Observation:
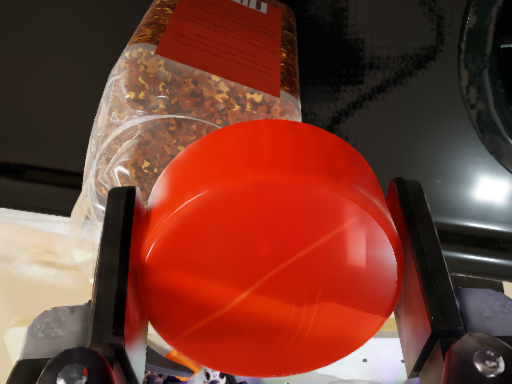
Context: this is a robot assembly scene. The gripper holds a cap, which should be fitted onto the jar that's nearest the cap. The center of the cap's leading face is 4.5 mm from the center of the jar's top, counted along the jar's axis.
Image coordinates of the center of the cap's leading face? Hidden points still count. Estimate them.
(265, 227)
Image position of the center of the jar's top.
(168, 247)
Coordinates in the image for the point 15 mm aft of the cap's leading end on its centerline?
(271, 268)
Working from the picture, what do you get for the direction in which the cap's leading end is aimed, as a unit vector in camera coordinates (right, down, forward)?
[-0.06, -0.54, 0.84]
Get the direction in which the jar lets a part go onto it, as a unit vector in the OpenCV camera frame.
[0.03, -0.55, 0.83]
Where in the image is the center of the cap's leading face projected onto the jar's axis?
(165, 259)
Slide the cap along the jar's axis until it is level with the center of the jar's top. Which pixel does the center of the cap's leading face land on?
(266, 215)
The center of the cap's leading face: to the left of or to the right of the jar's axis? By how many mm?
22.7 mm right
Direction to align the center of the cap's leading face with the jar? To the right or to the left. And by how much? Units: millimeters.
22.7 mm left
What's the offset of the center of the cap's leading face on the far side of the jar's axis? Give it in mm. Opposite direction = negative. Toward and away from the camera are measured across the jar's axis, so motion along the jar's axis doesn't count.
-13.8
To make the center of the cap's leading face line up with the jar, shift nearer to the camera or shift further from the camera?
further
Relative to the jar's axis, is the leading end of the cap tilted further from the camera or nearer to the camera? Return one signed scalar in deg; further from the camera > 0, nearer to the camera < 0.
1.9
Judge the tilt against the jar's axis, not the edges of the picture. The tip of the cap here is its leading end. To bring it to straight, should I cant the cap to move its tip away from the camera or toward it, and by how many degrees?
Tip toward the camera, 1.9°
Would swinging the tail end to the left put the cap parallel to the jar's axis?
yes
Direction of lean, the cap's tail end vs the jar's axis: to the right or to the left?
right
